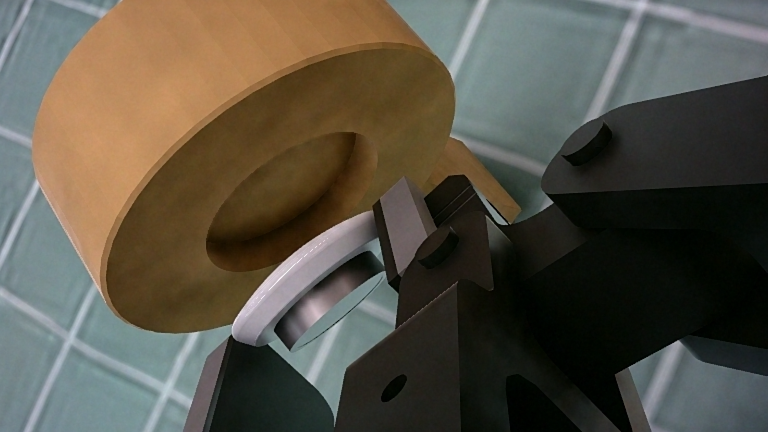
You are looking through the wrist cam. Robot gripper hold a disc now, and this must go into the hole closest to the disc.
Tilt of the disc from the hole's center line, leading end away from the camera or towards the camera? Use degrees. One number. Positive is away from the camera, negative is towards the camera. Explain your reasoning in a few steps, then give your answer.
Leading end at (295, 258)
10 mm back along its center line: (336, 307)
If it were straight, that would be at (330, 307)
The difference has a component of 5.6 px away from the camera
At about 2.38 px/mm, that's 5.6 / 2.38 = 2.4 mm
Its back end leans asin(2.4 / 10) = 14° that way, so its leading end points towards the camera
So: -14

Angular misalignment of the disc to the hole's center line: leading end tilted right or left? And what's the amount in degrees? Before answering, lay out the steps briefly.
Leading end at (295, 258)
10 mm back along its center line: (336, 307)
If it were straight, that would be at (330, 307)
The difference has a component of 4.5 px right
At about 6.67 px/mm, that's 4.5 / 6.67 = 0.7 mm
Its back end leans asin(0.7 / 10) = 4° that way, so its leading end points left
So: left, 4°

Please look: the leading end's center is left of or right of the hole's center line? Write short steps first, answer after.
Leading end at (295, 258), hole at (295, 205)
Gap along the axis ≈ 8.0 mm
Pushed straight in, it lands at (269, 220)
Its miss has a component of 30.1 px left
Scale that way ≈ 6.33 px/mm
Offset = 30.1 / 6.33 = 4.8 mm
So: left

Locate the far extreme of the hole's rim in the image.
(319, 240)

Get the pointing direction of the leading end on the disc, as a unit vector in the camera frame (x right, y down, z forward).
[-0.64, -0.75, 0.17]
